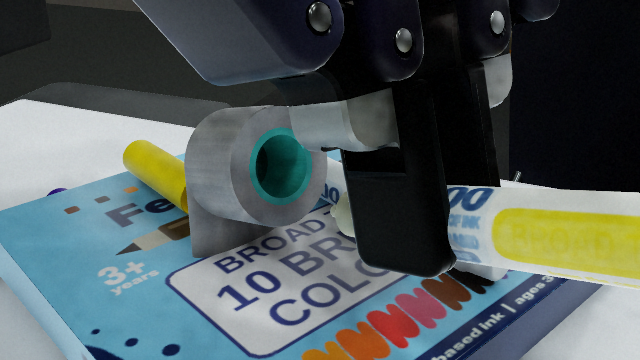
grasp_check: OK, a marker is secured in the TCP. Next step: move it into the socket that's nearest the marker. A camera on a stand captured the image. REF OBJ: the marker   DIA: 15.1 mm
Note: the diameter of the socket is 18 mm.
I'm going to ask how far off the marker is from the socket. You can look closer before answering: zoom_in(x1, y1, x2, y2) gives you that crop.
zoom_in(190, 0, 550, 360)
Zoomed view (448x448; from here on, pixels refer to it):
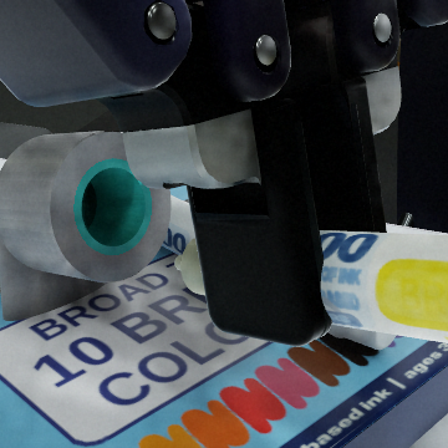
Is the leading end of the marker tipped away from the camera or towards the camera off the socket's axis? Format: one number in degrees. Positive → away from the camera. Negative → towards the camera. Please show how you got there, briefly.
If it were straight, the marker would be seen about 42° from end-on
It's seen about 40° from end-on
Its tail end leans 42 - 40 = 2° towards the camera, so its leading end points away from the camera
Answer: 2
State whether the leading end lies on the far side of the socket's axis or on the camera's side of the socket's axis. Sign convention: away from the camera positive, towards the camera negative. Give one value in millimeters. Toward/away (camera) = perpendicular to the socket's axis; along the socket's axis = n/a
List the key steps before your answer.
Leading end at [177, 262], socket at [114, 207]
Gap along the axis ≈ 24.2 mm
Pushed straight in, it lands at [107, 252]
Its miss has a component of 2.6 px towards the camera
Scale that way ≈ 3.55 px/mm
Offset = 2.6 / 3.55 = 0.7 mm
Answer: -0.7
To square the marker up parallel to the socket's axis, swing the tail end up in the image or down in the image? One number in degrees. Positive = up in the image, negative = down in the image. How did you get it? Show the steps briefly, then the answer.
Leading end at [177, 262]
50 mm back along its center line: [390, 283]
If it were straight, that would be at [394, 293]
The difference has a component of 9.6 px up in the image
At about 6.62 px/mm, that's 9.6 / 6.62 = 1.5 mm
Its tail end leans asin(1.5 / 50) = 2° that way, so its leading end points down in the image
Answer: -2
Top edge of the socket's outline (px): [118, 167]
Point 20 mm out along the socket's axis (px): [172, 210]
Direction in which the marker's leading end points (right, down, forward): [-0.63, -0.02, 0.78]
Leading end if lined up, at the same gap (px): [185, 211]
